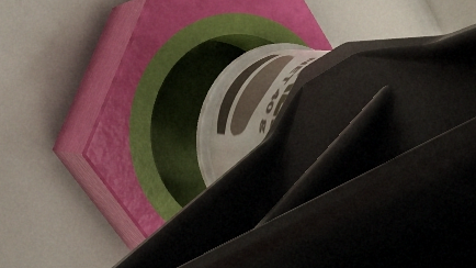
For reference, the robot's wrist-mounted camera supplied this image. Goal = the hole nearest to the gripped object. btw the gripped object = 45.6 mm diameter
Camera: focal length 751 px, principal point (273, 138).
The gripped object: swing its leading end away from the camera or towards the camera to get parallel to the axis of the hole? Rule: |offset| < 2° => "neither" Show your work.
Leading end at (281, 138)
10 mm back along its center line: (303, 141)
If it were straight, that would be at (303, 139)
The difference has a component of 0.2 px away from the camera
At about 3.67 px/mm, that's 0.2 / 3.67 = 0.1 mm
Its rear end leans asin(0.1 / 10) = 1° that way, so its leading end points towards the camera
Answer: neither
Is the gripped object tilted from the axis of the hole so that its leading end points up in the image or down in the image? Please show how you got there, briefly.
Leading end at (281, 138)
10 mm back along its center line: (303, 141)
If it were straight, that would be at (303, 139)
The difference has a component of 1.7 px down in the image
At about 4.33 px/mm, that's 1.7 / 4.33 = 0.4 mm
Its rear end leans asin(0.4 / 10) = 2° that way, so its leading end points up in the image
Answer: up
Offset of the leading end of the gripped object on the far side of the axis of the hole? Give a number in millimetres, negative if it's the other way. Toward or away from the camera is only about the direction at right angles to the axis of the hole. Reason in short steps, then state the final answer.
Leading end at (281, 138), hole at (242, 131)
Gap along the axis ≈ 4.1 mm
Pushed straight in, it lands at (273, 137)
Its miss has a component of 30.7 px away from the camera
Scale that way ≈ 3.59 px/mm
Offset = 30.7 / 3.59 = 8.6 mm
Answer: 8.6
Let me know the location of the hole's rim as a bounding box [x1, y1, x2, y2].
[151, 34, 323, 228]
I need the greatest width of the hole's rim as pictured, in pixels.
195 px
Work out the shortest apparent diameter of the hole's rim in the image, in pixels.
172 px
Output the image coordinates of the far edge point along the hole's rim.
(323, 135)
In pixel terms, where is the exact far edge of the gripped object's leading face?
(357, 141)
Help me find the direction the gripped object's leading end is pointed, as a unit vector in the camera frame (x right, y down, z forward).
[-0.50, -0.06, 0.87]
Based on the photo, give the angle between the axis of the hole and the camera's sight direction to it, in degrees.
27°
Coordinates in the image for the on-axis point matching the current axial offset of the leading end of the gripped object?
(250, 132)
